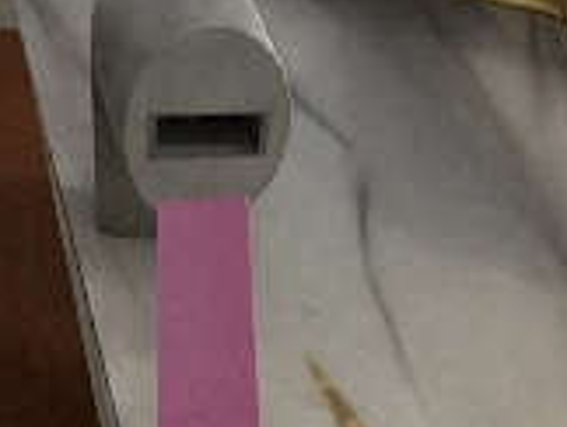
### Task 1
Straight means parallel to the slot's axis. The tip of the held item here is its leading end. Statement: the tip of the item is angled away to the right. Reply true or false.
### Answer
true
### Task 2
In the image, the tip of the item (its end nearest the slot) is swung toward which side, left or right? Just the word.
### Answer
right
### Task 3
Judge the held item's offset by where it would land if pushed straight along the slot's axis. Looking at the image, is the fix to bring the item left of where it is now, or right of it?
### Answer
The fix is to bring it right.
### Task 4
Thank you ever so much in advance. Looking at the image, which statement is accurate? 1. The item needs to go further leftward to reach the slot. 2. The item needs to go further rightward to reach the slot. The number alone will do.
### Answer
2
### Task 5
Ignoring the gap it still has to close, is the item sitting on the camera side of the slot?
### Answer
Yes
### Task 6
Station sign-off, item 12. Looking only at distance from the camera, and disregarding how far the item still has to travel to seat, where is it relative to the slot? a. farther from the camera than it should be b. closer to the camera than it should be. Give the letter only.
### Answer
b
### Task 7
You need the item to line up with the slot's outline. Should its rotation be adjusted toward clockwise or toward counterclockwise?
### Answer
It should be adjusted toward clockwise.
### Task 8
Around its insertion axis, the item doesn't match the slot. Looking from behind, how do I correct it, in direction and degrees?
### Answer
Clockwise by 8°
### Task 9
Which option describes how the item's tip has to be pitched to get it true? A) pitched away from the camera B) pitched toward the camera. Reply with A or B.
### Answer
B
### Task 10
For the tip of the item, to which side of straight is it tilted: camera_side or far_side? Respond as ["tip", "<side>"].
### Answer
["tip", "far_side"]
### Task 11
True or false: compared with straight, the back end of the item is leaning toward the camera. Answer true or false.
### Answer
true
